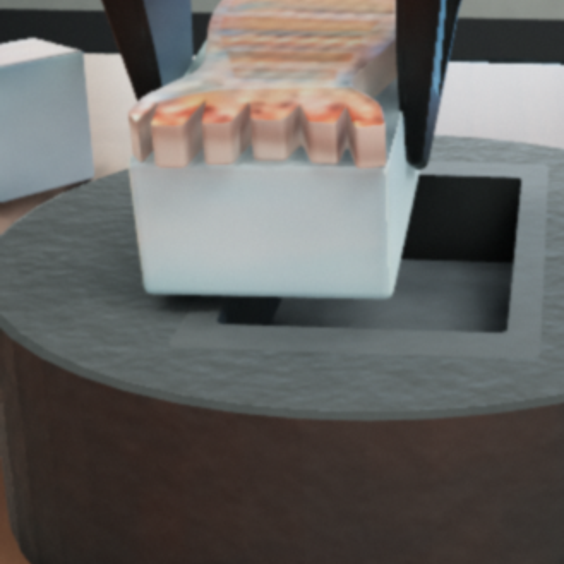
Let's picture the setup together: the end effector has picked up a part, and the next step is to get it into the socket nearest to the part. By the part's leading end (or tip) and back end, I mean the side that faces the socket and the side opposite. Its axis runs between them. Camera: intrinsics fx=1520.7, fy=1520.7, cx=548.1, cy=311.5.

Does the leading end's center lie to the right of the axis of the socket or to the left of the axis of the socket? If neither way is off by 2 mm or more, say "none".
Left

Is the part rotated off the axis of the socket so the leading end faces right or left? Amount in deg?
1° right

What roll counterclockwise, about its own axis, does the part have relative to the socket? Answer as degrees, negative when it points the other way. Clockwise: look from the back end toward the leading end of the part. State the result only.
0

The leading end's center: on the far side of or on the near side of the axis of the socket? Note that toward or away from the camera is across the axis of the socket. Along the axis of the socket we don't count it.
Far side

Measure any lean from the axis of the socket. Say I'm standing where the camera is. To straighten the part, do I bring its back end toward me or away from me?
Away

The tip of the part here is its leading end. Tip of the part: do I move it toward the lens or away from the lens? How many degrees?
Toward the lens, 6°
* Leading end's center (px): (303, 203)
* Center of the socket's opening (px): (388, 241)
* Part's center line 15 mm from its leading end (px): (297, 118)
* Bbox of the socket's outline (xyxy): [214, 170, 521, 333]
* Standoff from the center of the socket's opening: 6 mm
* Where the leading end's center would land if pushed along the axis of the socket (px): (304, 235)
